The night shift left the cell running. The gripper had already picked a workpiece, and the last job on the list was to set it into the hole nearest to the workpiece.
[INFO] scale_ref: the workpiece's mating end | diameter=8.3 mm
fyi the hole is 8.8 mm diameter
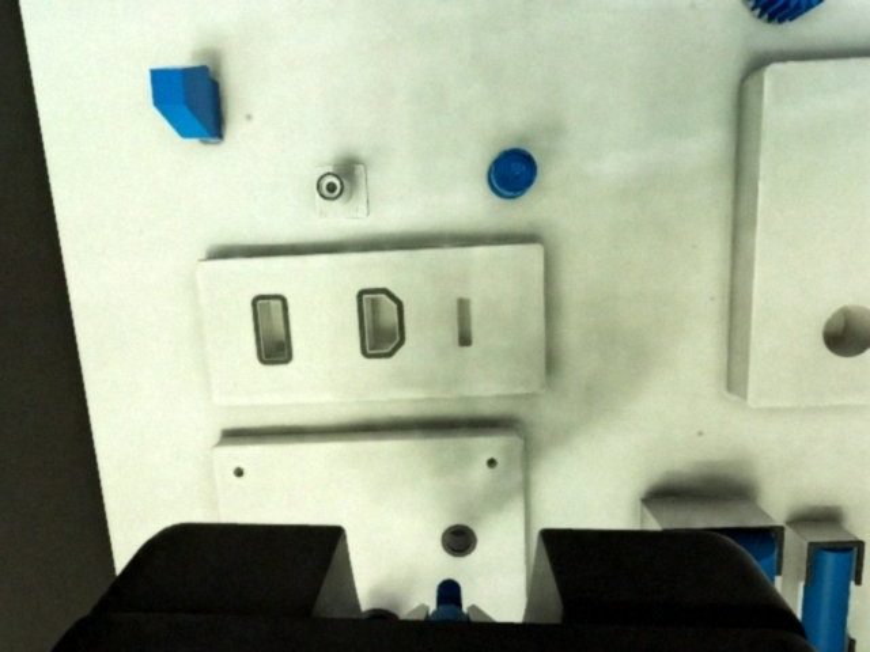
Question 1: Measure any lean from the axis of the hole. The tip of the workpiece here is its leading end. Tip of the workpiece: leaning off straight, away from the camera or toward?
Away
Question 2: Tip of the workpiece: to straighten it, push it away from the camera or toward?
Toward
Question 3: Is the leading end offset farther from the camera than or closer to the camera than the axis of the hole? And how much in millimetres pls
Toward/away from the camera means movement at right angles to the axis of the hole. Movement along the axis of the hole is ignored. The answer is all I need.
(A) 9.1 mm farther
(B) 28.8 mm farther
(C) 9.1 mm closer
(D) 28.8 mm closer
A
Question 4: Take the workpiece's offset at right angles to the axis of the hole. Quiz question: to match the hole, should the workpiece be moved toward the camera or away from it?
Toward it
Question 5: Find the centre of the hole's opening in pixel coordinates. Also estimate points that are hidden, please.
(459, 541)
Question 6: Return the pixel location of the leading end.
(449, 590)
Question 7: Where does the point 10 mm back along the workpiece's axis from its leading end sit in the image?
(448, 606)
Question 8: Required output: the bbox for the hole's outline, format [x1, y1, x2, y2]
[446, 529, 471, 552]
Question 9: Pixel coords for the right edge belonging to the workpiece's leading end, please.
(461, 590)
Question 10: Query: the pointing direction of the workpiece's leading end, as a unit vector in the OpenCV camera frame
[0.04, 0.02, 1.00]
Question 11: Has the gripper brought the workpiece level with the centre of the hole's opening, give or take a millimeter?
no
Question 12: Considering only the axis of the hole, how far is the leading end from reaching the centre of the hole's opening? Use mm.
13.9 mm
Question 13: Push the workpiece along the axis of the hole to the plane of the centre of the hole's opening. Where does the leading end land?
(449, 563)
